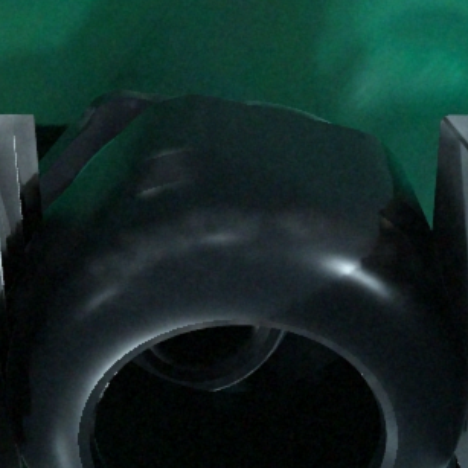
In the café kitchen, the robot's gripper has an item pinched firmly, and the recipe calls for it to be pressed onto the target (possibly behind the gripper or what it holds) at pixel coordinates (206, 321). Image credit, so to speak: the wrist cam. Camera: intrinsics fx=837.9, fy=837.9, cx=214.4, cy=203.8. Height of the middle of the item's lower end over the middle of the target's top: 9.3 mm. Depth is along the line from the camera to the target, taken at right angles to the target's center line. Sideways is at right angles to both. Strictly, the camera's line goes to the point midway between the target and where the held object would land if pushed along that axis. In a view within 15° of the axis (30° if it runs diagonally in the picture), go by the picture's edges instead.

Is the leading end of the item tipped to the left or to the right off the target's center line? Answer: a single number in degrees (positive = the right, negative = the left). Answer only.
17
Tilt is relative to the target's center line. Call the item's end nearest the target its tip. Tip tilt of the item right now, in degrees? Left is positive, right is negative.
-17°
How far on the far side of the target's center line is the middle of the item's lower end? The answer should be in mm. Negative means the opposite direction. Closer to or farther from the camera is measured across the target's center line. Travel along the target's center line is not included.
-10
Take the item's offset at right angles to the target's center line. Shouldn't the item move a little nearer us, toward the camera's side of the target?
No
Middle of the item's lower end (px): [233, 266]
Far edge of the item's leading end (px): [303, 393]
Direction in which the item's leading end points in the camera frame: [0.01, -0.47, 0.88]
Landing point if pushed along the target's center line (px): [210, 232]
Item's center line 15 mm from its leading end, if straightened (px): [280, 338]
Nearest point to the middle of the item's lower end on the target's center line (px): [227, 361]
